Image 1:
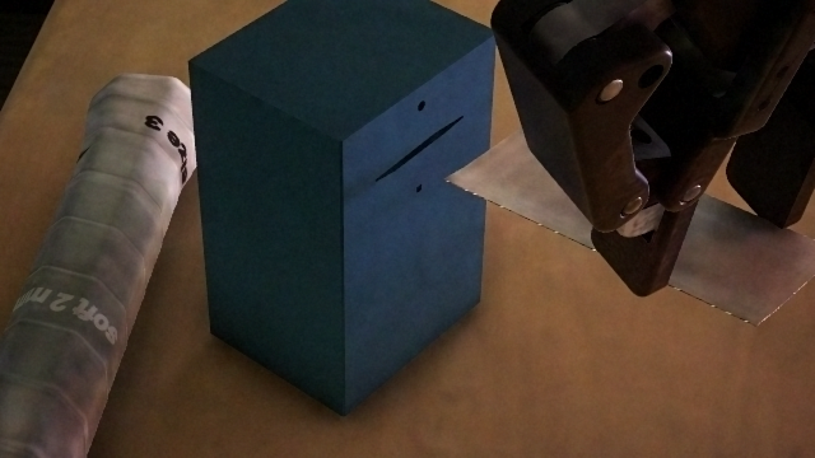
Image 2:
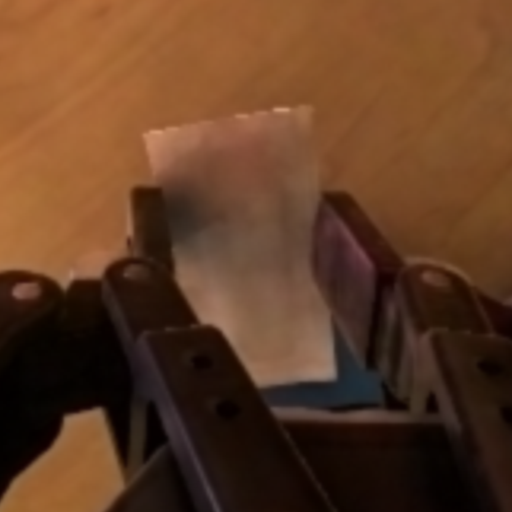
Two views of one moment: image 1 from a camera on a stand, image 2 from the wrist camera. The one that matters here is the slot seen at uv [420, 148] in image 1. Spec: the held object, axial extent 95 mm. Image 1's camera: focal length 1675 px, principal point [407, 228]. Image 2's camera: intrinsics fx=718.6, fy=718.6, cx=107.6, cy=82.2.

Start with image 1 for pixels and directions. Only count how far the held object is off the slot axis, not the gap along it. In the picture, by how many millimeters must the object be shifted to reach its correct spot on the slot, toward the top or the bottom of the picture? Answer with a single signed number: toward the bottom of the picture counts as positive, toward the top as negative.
+7.8 mm
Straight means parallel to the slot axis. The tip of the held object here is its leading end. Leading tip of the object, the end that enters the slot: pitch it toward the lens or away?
Toward the lens
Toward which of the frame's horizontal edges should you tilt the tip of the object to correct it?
Toward the top edge
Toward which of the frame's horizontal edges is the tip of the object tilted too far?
Toward the bottom edge
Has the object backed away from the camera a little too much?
Yes
